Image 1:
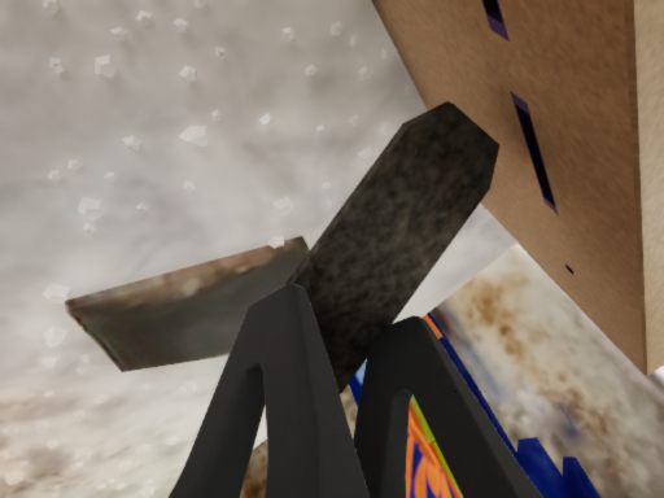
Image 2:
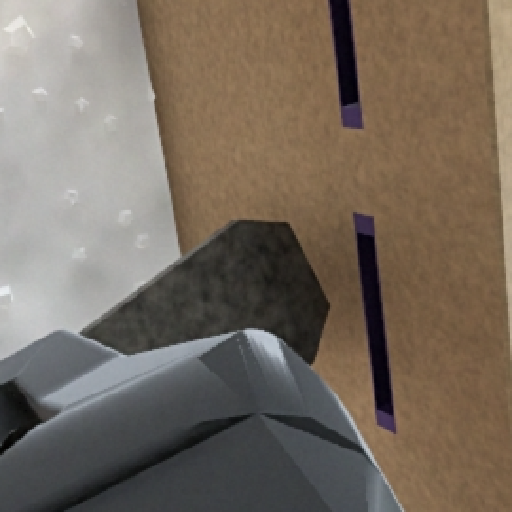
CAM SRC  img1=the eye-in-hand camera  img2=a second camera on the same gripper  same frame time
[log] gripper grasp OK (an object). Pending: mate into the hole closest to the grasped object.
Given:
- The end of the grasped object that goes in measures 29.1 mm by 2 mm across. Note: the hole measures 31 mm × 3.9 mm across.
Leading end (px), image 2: (305, 264)

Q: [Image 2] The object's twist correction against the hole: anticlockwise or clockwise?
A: The twist correction is clockwise.

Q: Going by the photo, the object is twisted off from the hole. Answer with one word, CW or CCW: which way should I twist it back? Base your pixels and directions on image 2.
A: CW
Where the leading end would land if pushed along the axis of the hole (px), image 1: (499, 104)
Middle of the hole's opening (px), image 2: (375, 326)
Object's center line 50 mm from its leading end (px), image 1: (330, 322)
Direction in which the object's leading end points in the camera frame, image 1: [0.56, -0.80, -0.22]
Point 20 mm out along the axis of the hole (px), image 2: (272, 368)
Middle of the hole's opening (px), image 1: (537, 160)
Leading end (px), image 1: (474, 123)

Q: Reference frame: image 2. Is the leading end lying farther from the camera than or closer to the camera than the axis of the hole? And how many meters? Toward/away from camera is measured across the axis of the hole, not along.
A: Farther, 0.0029 m

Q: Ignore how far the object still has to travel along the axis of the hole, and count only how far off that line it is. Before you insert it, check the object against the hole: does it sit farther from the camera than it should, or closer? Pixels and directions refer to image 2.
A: Farther
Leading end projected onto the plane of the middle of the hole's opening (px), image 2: (333, 254)

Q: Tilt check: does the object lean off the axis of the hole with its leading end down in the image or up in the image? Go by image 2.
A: Up
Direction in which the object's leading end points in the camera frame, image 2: [0.72, -0.54, 0.44]

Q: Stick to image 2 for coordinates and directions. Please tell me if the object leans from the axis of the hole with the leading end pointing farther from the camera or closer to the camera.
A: Farther

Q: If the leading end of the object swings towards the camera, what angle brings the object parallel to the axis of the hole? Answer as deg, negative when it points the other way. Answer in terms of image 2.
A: 3
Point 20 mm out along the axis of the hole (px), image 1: (453, 222)

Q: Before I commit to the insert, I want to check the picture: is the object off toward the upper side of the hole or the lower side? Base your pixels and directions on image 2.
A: It's off toward the upper side in the picture.
